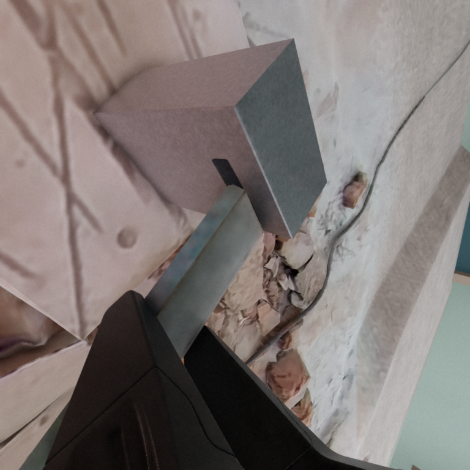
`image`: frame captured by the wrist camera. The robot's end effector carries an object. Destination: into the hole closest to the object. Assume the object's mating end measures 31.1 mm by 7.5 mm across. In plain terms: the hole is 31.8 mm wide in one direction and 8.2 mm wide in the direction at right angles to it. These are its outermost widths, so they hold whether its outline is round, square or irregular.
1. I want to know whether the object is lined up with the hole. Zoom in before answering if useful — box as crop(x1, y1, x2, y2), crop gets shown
crop(60, 50, 330, 320)
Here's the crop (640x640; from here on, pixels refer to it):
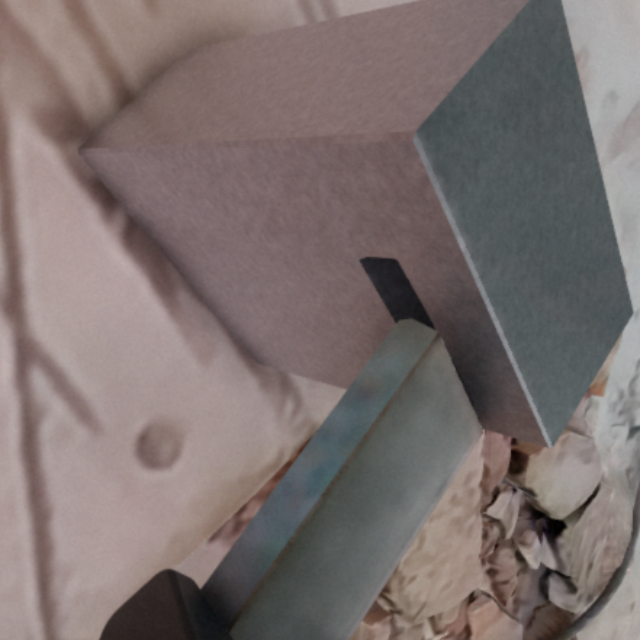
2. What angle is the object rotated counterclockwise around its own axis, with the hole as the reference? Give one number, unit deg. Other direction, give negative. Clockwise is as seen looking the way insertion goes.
-14
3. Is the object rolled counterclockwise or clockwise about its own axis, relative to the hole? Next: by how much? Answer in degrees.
14 degrees clockwise
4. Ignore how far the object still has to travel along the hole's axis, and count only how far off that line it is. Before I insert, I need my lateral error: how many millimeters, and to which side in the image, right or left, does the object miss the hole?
6.8 mm, right
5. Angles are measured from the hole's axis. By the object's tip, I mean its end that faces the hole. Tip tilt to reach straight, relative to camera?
9° away from the camera.
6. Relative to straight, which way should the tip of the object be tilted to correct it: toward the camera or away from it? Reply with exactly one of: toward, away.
away
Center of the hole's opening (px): (421, 337)
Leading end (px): (448, 377)
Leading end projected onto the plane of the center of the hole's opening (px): (457, 364)
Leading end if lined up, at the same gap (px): (411, 351)
